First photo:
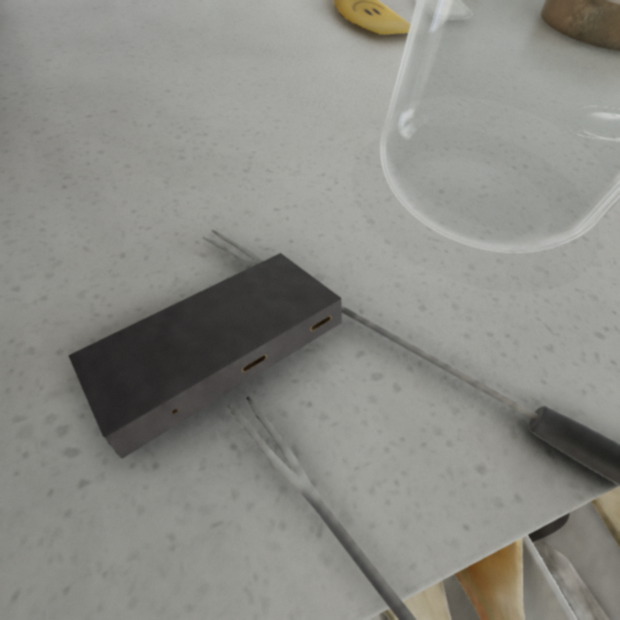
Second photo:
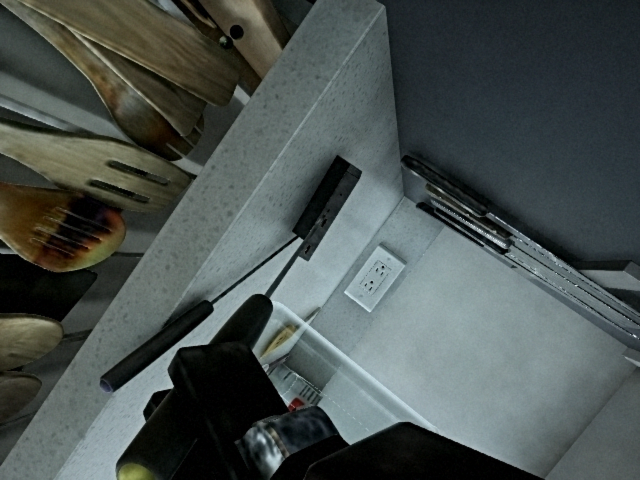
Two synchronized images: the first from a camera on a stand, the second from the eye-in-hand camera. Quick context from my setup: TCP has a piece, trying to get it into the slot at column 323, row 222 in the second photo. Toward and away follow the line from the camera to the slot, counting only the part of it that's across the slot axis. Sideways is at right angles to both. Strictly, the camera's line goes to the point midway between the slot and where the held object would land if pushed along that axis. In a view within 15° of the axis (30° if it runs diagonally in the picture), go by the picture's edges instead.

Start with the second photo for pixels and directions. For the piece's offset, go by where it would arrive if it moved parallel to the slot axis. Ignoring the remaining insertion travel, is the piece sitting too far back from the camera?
No.
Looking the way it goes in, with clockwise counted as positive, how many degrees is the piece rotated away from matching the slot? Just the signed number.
+16.6
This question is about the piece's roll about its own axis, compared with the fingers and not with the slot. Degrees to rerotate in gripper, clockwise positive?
-16.3°
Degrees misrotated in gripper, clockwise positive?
+16.3°
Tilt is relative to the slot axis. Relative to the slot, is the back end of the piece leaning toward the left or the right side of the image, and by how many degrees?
Toward the left side, 1.7 degrees
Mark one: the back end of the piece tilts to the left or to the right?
left
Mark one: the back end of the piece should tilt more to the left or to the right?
right
